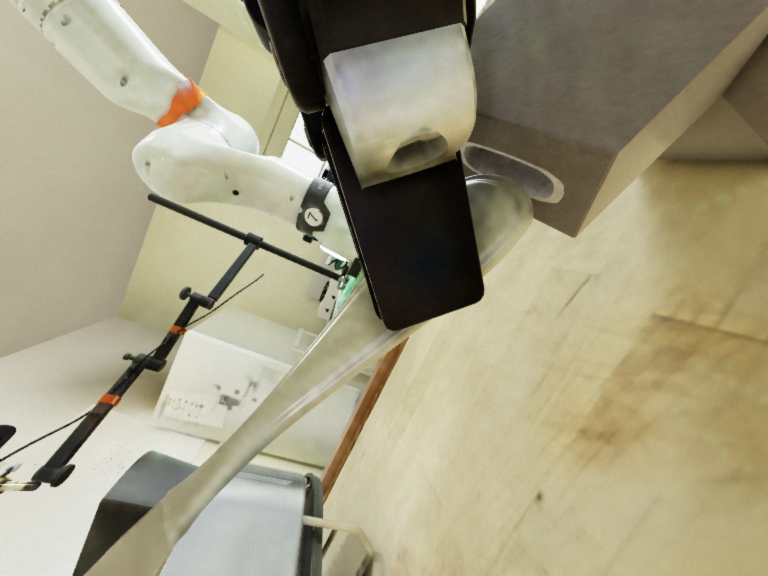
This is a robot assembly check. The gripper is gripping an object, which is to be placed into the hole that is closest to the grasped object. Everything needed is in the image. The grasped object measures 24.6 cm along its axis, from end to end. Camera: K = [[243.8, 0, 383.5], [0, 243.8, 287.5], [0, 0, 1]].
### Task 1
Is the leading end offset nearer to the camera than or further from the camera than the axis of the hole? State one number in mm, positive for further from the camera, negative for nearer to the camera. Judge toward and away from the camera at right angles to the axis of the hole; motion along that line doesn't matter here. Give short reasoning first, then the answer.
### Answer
Leading end at (509, 182), hole at (503, 170)
Gap along the axis ≈ 5.8 mm
Pushed straight in, it lands at (526, 165)
Its miss has a component of 19.4 px nearer to the camera
Scale that way ≈ 2.78 px/mm
Offset = 19.4 / 2.78 = 7.0 mm
Final answer: -7.0
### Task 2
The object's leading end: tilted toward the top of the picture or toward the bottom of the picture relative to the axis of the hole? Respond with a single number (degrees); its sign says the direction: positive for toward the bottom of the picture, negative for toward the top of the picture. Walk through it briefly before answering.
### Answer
Leading end at (509, 182)
50 mm back along its center line: (362, 330)
If it were straight, that would be at (361, 329)
The difference has a component of 1.6 px toward the bottom of the picture
At about 4.1 px/mm, that's 1.6 / 4.1 = 0.4 mm
Its back end leans asin(0.4 / 50) = 0° that way
Final answer: 0
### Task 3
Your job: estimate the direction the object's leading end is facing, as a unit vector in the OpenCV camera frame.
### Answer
[0.70, -0.71, -0.03]
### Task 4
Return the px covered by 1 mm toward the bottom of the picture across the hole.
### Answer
3.7
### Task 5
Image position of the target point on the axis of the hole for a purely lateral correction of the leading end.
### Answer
(488, 186)
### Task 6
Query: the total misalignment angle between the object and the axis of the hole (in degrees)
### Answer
1 degree
